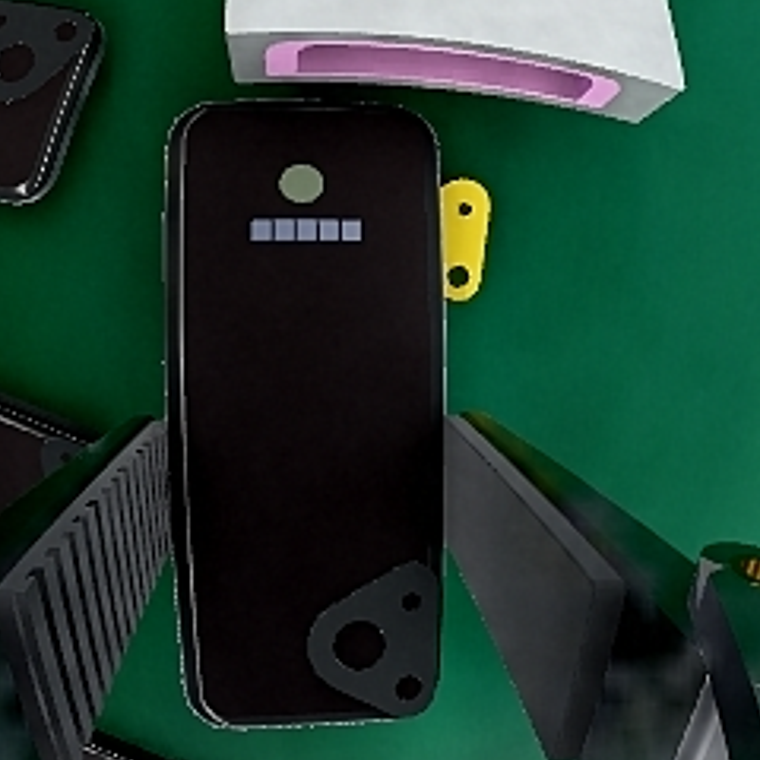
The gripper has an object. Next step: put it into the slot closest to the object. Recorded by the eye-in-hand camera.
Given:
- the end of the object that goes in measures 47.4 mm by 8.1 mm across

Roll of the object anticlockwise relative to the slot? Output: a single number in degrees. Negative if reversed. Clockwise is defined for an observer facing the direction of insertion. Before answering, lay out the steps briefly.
Across its leading end, its midline runs from [190, 107] to [411, 110]
Matched to the slot, that would run from [191, 109] to [413, 107]
So it's rolled about 3° clockwise
=> -3
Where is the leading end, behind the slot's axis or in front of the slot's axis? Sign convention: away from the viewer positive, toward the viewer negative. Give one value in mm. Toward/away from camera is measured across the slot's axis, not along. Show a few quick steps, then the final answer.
Leading end at [302, 104], slot at [450, 66]
Gap along the axis ≈ 1.2 mm
Pushed straight in, it lands at [302, 98]
Its miss has a component of 30.9 px away from the viewer
Scale that way ≈ 2.69 px/mm
Offset = 30.9 / 2.69 = 11.5 mm
=> 11.5
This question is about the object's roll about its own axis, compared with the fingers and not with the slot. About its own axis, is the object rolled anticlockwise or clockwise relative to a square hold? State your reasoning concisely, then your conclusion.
Across its leading end, its midline runs from [190, 107] to [411, 110]
Square in the fingers, that would run from [191, 110] to [413, 106]
So it's rolled about 4° clockwise
=> Clockwise
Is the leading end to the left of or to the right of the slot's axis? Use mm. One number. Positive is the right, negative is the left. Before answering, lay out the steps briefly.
Leading end at [302, 104], slot at [450, 66]
Gap along the axis ≈ 1.2 mm
Pushed straight in, it lands at [302, 98]
Its miss has a component of 149.4 px to the left
Scale that way ≈ 5.96 px/mm
Offset = 149.4 / 5.96 = 25.1 mm
=> -25.1
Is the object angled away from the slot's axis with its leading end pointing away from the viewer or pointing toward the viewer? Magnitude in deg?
Away, 1 deg
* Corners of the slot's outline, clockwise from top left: [296, 43], [600, 78], [577, 100], [296, 72]
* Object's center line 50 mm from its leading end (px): [306, 367]
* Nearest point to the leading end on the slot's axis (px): [450, 72]
